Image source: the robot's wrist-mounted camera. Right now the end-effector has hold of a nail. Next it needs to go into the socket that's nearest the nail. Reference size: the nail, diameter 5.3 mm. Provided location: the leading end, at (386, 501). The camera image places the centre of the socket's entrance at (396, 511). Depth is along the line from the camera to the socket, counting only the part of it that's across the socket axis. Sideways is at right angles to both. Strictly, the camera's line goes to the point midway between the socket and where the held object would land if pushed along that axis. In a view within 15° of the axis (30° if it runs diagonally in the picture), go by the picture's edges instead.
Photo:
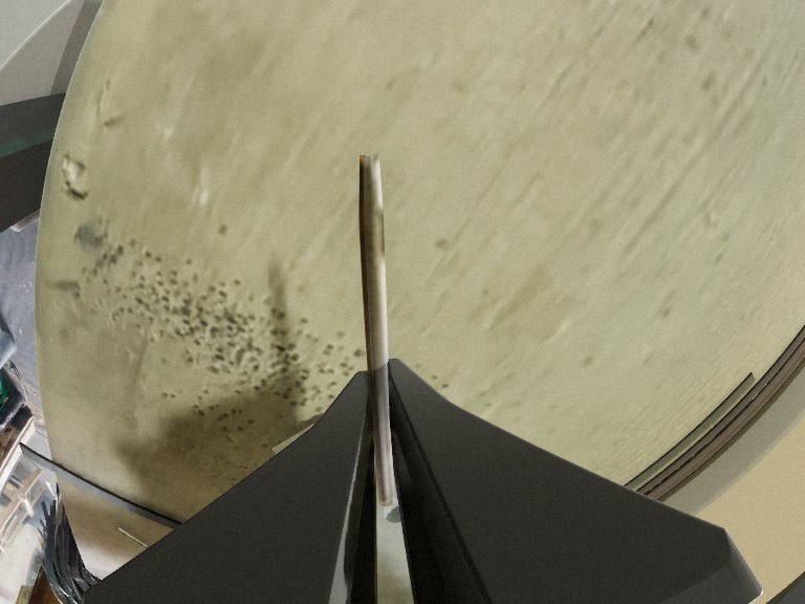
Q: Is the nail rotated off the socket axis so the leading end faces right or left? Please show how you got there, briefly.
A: Leading end at (386, 501)
50 mm back along its center line: (377, 368)
If it were straight, that would be at (325, 393)
The difference has a component of 58.7 px right
At about 4.58 px/mm, that's 58.7 / 4.58 = 12.8 mm
Its rear end leans asin(12.8 / 50) = 15° that way, so its leading end points left
=> left

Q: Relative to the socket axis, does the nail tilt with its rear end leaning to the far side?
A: yes

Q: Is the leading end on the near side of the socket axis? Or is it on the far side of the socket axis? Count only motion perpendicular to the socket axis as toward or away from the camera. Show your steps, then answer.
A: Leading end at (386, 501), socket at (396, 511)
Gap along the axis ≈ 13.8 mm
Pushed straight in, it lands at (397, 519)
Its miss has a component of 7.9 px to the near side
Scale that way ≈ 2.55 px/mm
Offset = 7.9 / 2.55 = 3.1 mm
=> near side

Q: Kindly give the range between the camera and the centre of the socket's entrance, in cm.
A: 13.4 cm

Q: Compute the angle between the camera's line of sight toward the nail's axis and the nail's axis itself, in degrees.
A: 36°

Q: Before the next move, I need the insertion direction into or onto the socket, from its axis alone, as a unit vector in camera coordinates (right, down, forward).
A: [0.23, 0.82, 0.53]

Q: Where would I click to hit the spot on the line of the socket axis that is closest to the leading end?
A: (385, 492)
